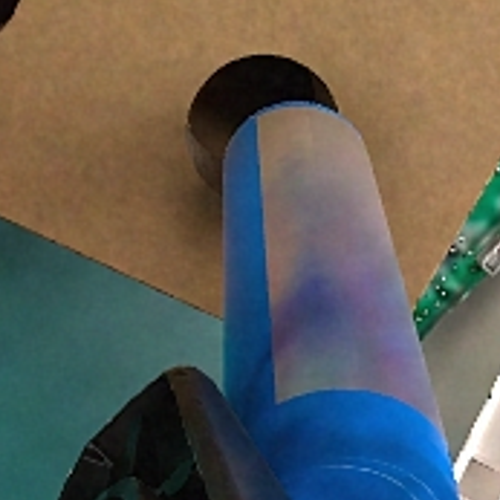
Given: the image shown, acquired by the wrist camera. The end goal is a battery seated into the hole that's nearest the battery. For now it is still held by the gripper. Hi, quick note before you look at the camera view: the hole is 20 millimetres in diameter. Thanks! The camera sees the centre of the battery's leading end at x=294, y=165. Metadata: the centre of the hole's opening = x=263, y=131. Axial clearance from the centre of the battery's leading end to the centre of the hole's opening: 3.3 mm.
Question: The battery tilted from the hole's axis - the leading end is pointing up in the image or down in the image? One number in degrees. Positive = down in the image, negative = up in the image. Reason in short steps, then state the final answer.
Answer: Leading end at x=294, y=165
50 mm back along its center line: x=329, y=424
If it were straight, that would be at x=371, y=310
The difference has a component of 119.3 px down in the image
At about 10.99 px/mm, that's 119.3 / 10.99 = 10.9 mm
Its tail end leans asin(10.9 / 50) = 13° that way, so its leading end points up in the image
Final answer: -13
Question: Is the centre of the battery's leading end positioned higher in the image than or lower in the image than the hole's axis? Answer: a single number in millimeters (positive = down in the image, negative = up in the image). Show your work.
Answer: Leading end at x=294, y=165, hole at x=263, y=131
Gap along the axis ≈ 3.3 mm
Pushed straight in, it lands at x=291, y=159
Its miss has a component of 27.7 px down in the image
Scale that way ≈ 7.56 px/mm
Offset = 27.7 / 7.56 = 3.7 mm
Final answer: 3.7
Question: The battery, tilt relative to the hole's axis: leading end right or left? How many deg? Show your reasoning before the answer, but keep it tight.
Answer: Leading end at x=294, y=165
50 mm back along its center line: x=329, y=424
If it were straight, that would be at x=371, y=310
The difference has a component of 35.7 px left
At about 11.77 px/mm, that's 35.7 / 11.77 = 3.0 mm
Its tail end leans asin(3.0 / 50) = 3° that way, so its leading end points right
Final answer: 3 degrees right
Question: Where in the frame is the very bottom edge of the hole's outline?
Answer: x=262, y=206
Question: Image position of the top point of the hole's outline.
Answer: x=264, y=54
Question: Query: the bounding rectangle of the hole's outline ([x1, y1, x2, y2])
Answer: [186, 54, 340, 206]
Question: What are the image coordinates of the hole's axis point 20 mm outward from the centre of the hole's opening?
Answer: x=281, y=169
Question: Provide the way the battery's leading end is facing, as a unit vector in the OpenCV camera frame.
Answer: [-0.01, -0.45, 0.89]
